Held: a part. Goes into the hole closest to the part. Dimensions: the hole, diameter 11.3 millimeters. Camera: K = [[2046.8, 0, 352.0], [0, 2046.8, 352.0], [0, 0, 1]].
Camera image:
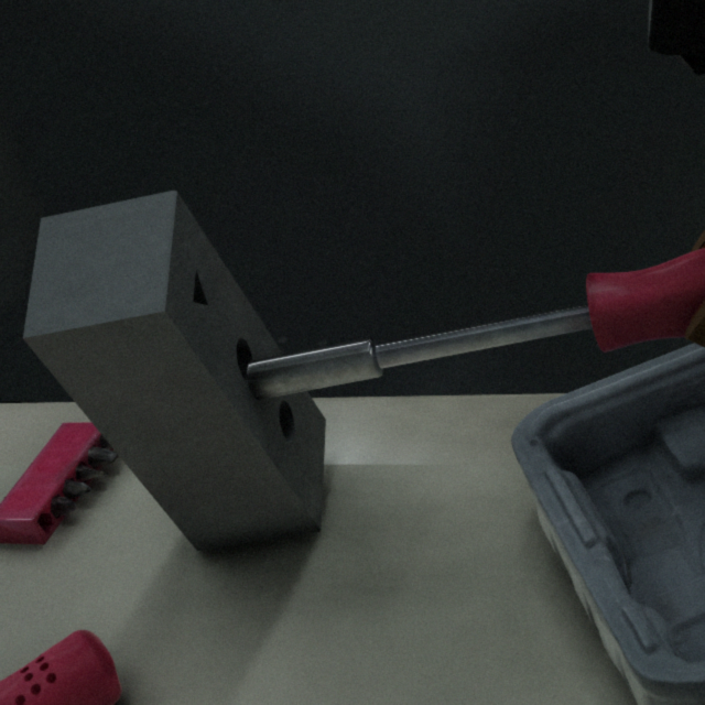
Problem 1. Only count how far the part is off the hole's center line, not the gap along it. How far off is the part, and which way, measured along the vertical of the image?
6 mm toward the bottom

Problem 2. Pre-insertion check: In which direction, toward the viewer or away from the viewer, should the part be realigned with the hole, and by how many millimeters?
Toward the viewer, 3 mm
